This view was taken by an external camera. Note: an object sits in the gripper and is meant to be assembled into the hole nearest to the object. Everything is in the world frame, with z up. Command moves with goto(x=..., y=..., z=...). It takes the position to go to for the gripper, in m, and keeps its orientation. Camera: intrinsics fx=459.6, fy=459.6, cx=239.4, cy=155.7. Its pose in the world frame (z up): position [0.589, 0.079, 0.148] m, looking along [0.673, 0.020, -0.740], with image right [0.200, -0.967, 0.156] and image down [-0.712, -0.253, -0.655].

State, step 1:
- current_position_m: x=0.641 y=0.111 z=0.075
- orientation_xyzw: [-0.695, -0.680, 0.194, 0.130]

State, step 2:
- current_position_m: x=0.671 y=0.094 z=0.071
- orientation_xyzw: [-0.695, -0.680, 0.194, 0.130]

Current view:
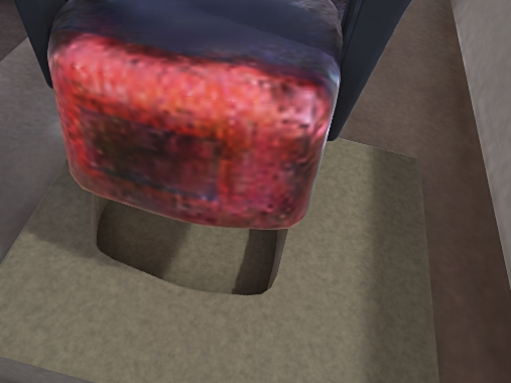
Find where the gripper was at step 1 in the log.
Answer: x=0.641 y=0.111 z=0.075
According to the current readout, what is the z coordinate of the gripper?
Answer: 0.071 m
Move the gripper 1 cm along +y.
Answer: goto(x=0.671, y=0.104, z=0.071)
